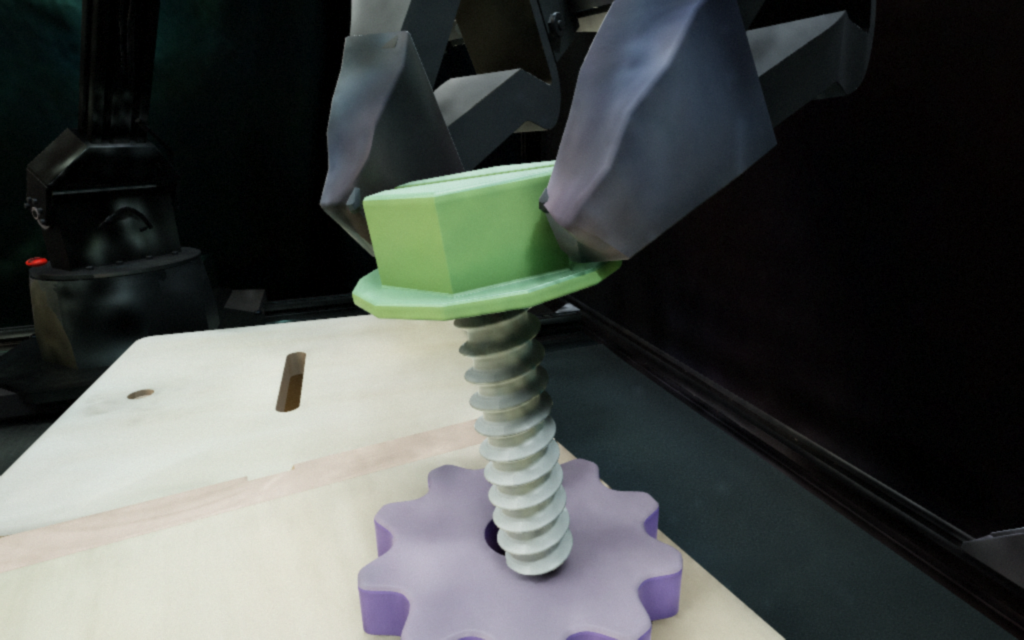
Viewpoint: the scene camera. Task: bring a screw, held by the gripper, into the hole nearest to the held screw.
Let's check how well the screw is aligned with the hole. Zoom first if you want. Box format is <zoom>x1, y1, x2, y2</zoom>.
<zoom>380, 210, 810, 640</zoom>
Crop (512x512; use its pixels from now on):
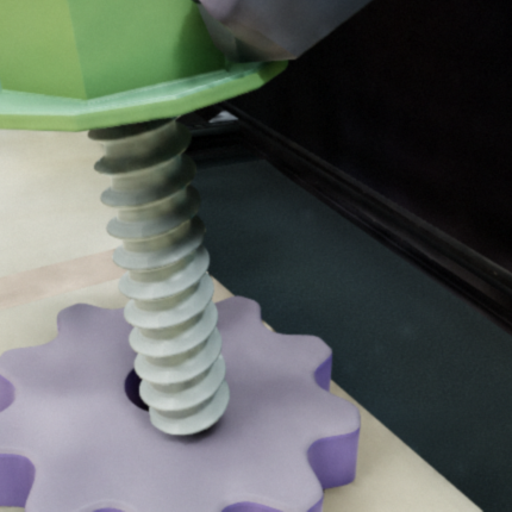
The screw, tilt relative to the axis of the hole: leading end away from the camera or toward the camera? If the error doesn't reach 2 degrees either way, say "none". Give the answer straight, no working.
none
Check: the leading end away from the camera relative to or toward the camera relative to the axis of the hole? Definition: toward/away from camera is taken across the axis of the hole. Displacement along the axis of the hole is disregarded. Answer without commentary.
toward
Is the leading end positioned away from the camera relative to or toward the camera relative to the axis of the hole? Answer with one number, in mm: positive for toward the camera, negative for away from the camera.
+7
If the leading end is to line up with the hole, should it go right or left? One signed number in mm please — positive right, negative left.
-3
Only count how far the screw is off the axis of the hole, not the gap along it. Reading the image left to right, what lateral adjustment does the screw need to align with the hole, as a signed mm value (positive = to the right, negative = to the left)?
-3 mm
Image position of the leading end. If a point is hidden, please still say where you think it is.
[189, 409]
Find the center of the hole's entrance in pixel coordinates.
[166, 383]
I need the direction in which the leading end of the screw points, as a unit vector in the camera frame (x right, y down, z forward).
[0.16, 0.93, 0.32]
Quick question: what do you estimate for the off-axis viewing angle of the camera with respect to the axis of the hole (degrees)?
52 degrees
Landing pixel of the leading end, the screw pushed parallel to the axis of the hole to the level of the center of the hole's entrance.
[189, 417]
